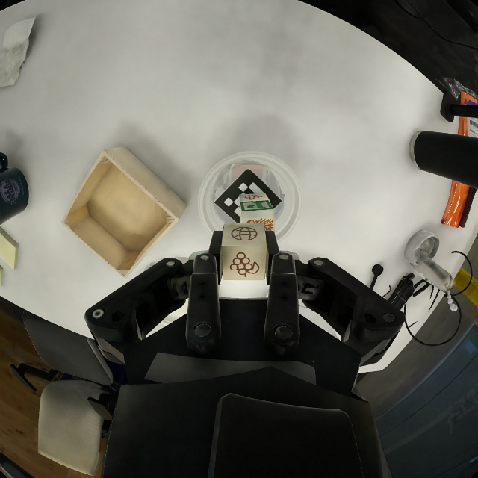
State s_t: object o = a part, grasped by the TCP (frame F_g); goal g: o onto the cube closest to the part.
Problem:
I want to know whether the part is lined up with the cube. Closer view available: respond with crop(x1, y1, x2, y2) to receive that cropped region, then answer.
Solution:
crop(170, 170, 290, 290)
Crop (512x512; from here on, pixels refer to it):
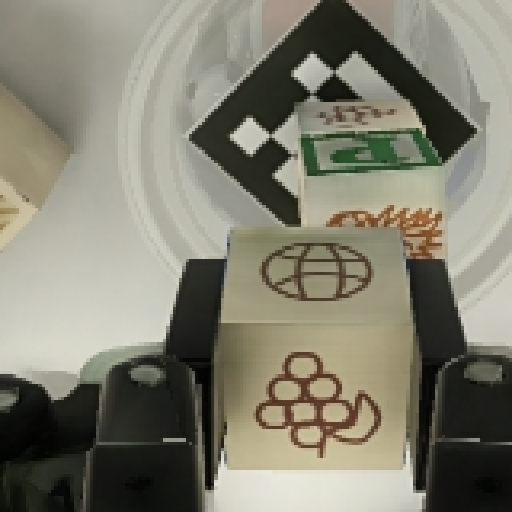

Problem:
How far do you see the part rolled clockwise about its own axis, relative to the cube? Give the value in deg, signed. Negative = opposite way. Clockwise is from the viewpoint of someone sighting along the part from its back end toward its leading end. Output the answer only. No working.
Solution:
4

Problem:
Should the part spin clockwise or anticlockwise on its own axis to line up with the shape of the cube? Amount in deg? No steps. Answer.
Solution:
4° anticlockwise

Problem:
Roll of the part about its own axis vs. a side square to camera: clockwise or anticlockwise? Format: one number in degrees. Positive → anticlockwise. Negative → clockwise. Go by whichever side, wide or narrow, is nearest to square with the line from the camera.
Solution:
-1

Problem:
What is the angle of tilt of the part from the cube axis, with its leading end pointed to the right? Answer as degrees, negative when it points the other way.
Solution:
5

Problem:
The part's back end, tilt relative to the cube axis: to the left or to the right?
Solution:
left

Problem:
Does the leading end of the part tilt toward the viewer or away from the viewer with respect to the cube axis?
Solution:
toward

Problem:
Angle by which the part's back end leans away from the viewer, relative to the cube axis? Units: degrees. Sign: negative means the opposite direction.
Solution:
7

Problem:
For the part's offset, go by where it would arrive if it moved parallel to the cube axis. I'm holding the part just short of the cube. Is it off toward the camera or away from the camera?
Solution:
It's off toward the camera.

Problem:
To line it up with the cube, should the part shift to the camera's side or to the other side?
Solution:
the other side
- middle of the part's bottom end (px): (315, 297)
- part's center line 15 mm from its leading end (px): (315, 347)
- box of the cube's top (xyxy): [302, 164, 448, 306]
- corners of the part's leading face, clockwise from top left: (229, 224), (402, 225), (393, 364), (235, 363)
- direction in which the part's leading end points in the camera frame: [0.01, -0.55, 0.84]
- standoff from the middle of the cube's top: 32 mm
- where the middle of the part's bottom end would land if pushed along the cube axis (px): (304, 231)
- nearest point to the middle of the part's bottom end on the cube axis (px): (400, 303)
